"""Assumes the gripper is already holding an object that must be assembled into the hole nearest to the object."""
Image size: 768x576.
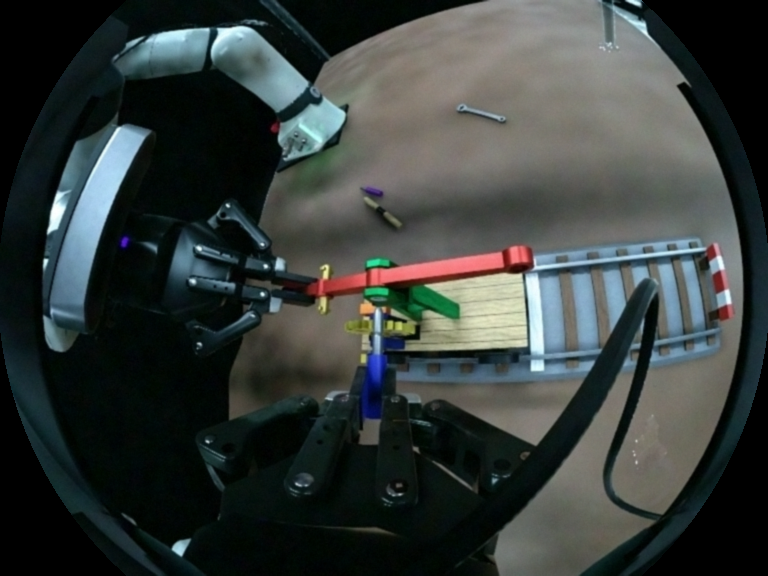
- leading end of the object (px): (378, 308)
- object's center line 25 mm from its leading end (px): (377, 345)
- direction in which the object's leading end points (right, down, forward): [0.02, -0.94, 0.35]

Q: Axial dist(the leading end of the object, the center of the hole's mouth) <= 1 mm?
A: no
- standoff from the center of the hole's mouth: 8.3 mm
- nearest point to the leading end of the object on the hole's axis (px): (378, 310)
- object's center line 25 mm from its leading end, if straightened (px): (377, 345)
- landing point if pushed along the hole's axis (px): (379, 296)

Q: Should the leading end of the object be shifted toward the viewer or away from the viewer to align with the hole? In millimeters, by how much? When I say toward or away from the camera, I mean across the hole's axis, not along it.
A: Can't tell exactly from this view: somewhere between 6.0 mm away and 19.0 mm away. A closer look or another angle would help.
